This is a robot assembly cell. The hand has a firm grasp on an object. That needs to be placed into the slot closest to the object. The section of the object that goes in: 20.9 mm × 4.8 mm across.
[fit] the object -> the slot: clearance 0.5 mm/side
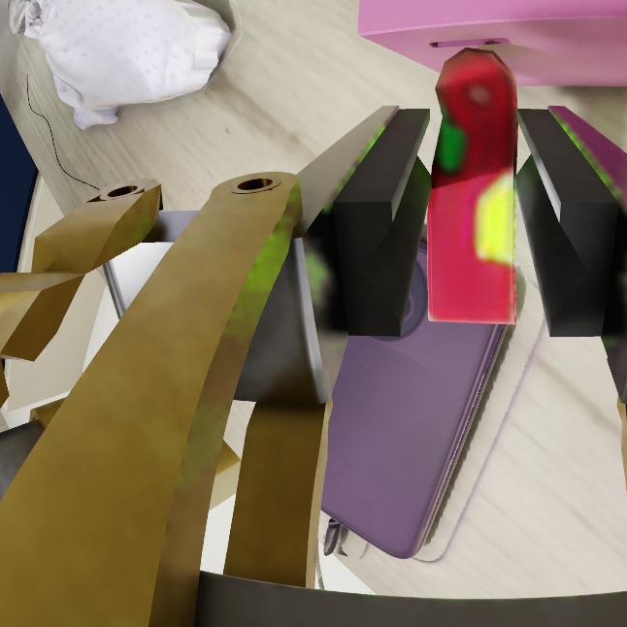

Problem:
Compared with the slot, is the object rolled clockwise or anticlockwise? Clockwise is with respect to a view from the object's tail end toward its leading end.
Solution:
clockwise
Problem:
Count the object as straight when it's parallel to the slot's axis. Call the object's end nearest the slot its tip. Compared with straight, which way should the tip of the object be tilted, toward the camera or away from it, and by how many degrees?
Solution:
Away from the camera, 7°
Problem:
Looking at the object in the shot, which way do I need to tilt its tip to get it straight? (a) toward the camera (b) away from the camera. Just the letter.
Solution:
b
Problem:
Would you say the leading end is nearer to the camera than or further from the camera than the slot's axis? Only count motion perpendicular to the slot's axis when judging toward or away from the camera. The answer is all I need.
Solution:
nearer
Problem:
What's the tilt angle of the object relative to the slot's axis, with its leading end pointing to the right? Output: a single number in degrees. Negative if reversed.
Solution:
-1
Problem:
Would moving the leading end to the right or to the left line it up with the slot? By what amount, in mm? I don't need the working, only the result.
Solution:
left, 1.9 mm
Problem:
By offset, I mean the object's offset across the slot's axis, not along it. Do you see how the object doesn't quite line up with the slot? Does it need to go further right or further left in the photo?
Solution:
It needs to go further left.
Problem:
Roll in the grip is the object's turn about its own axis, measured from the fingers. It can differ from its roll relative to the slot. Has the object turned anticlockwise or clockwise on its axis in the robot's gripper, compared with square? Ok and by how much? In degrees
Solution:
anticlockwise, 1°
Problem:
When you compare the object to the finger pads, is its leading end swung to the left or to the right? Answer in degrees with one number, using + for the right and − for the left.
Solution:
0
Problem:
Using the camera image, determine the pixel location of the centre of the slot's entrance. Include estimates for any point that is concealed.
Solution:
(469, 42)
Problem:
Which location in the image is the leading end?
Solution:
(476, 48)
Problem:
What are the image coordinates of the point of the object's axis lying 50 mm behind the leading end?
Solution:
(474, 244)
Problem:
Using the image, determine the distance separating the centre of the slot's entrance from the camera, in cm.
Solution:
14.0 cm
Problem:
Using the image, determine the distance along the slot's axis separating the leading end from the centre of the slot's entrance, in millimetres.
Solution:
2.5 mm
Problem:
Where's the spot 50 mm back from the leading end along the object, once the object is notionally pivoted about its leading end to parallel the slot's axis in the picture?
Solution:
(471, 249)
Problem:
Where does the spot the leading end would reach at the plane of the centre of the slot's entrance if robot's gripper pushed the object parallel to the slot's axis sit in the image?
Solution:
(476, 38)
